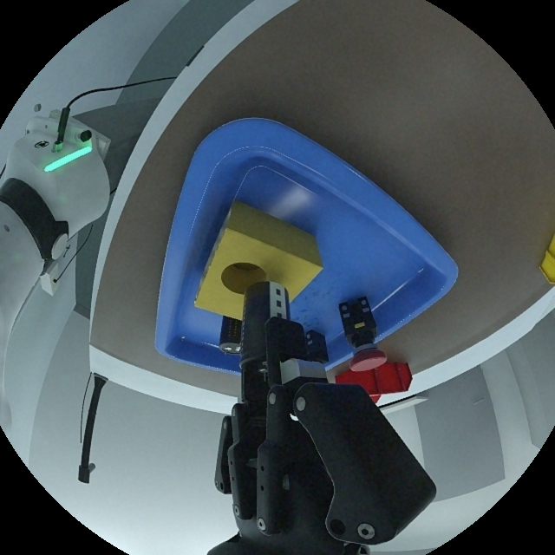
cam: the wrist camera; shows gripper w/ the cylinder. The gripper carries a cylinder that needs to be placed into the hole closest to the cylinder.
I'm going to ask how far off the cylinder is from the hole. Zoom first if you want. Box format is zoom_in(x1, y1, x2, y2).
zoom_in(170, 240, 350, 420)
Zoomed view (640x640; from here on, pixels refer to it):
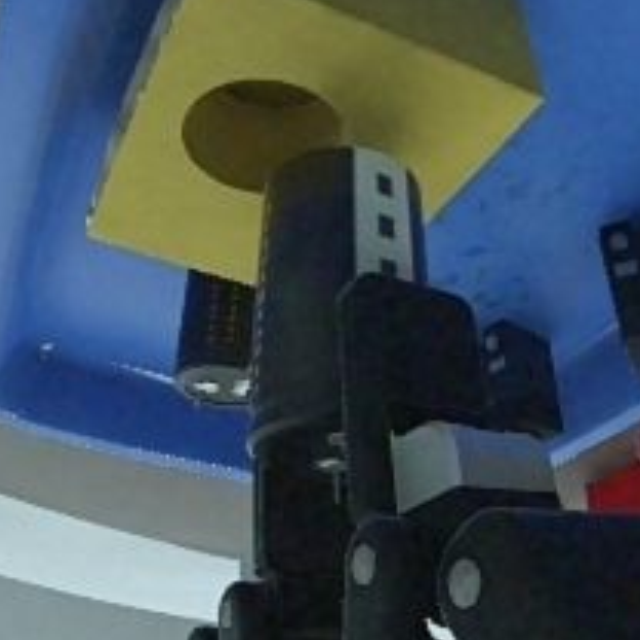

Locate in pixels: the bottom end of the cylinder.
(342, 196)

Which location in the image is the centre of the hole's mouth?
(264, 141)

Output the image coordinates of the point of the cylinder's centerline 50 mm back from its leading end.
(343, 443)

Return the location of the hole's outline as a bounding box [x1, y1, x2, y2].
[181, 78, 348, 194]

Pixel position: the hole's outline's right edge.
(347, 146)

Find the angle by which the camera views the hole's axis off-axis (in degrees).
47.5°

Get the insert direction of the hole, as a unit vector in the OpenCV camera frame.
[-0.03, -0.73, 0.69]

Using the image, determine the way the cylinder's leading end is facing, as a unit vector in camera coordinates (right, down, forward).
[-0.03, -0.72, 0.69]

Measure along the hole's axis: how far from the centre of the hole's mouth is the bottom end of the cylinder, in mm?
12.3 mm

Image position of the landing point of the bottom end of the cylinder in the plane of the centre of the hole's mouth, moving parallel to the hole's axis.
(343, 149)

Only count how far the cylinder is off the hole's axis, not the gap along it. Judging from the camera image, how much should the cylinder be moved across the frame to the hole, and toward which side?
16.0 mm toward the left

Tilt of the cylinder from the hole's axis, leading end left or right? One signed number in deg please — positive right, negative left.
-0.4
